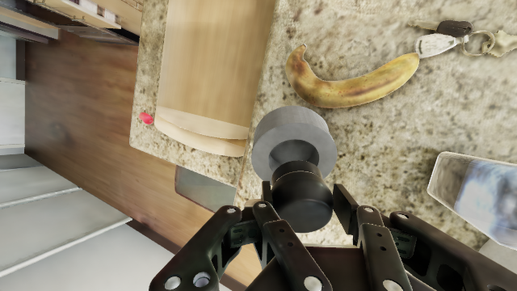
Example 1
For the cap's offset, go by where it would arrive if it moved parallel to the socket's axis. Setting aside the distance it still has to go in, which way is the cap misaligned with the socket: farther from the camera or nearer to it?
Nearer
